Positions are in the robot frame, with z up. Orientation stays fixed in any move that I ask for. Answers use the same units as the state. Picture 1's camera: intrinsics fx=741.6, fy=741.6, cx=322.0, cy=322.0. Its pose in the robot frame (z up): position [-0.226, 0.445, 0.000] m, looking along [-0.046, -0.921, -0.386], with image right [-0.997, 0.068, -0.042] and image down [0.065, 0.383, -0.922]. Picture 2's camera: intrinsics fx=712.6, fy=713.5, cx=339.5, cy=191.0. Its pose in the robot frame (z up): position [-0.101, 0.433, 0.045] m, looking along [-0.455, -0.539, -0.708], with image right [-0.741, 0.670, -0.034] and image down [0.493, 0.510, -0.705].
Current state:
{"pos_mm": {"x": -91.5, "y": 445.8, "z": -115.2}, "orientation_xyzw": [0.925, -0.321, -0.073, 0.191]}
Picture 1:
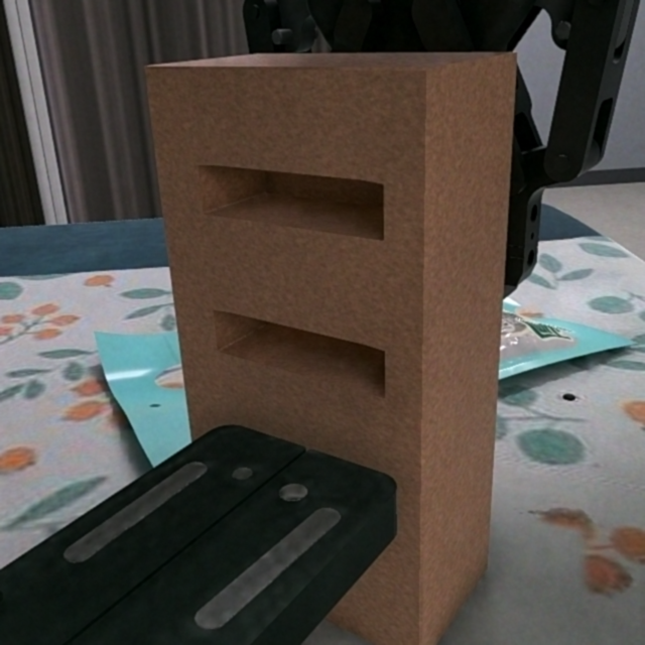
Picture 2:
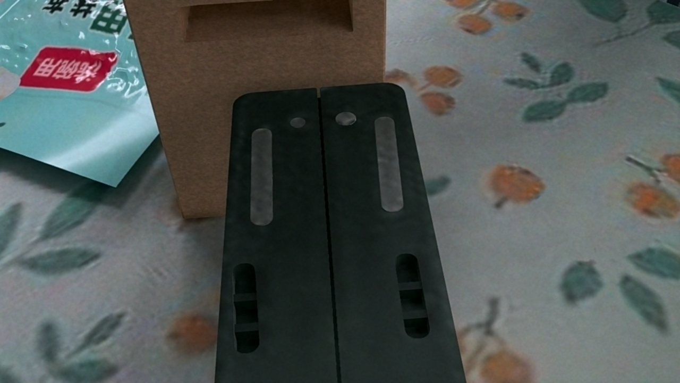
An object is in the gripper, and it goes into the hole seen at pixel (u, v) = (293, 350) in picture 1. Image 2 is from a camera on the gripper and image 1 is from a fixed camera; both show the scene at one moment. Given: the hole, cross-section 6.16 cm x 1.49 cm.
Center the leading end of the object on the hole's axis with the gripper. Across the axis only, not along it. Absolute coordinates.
{"x": -78.5, "y": 435.5, "z": -89.9}
